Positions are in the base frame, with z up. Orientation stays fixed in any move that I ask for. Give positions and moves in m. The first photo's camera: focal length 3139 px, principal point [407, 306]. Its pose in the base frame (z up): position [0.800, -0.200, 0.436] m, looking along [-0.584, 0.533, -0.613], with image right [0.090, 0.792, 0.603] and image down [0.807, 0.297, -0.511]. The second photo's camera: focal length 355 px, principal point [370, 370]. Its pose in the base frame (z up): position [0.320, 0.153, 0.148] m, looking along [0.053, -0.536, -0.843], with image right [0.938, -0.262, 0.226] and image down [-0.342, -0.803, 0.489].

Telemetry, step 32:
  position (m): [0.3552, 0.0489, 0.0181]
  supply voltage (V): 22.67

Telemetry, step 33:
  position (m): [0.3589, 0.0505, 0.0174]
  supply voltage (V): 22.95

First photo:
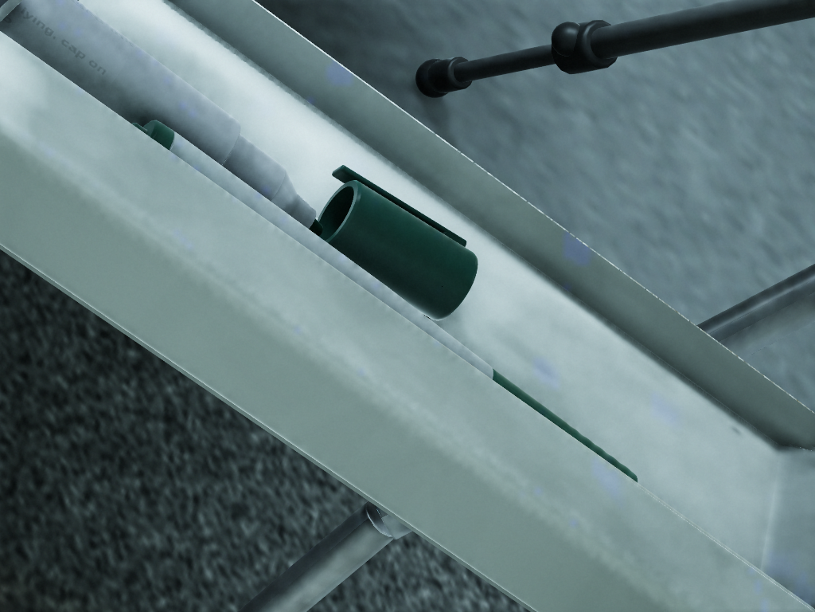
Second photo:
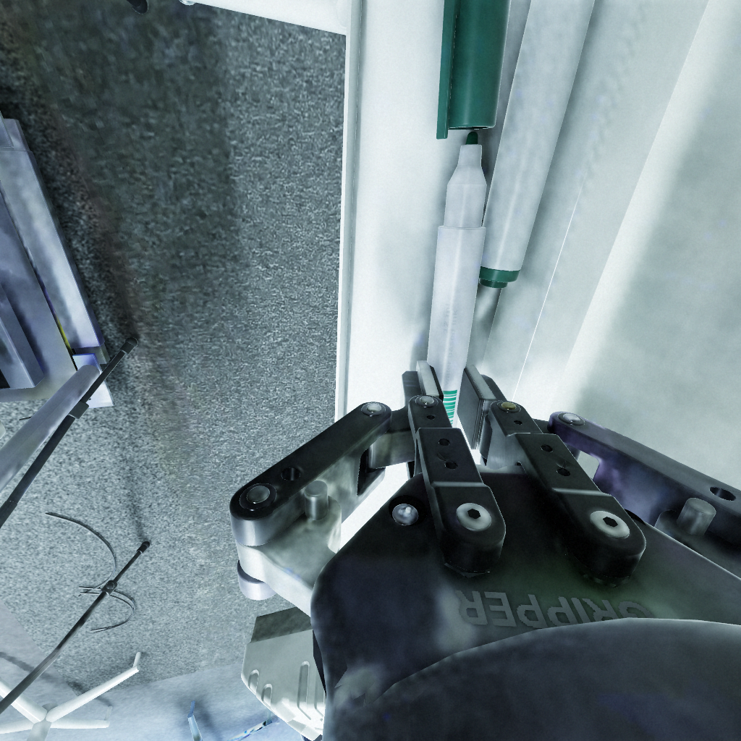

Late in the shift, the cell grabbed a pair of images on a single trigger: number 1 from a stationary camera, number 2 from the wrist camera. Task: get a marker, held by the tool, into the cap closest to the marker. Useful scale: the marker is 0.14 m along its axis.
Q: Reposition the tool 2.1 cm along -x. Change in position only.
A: [-0.0210, 0.0000, 0.0000]
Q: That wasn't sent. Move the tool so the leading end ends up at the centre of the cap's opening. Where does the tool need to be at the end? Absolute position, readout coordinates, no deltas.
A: [0.3552, 0.0522, 0.0209]
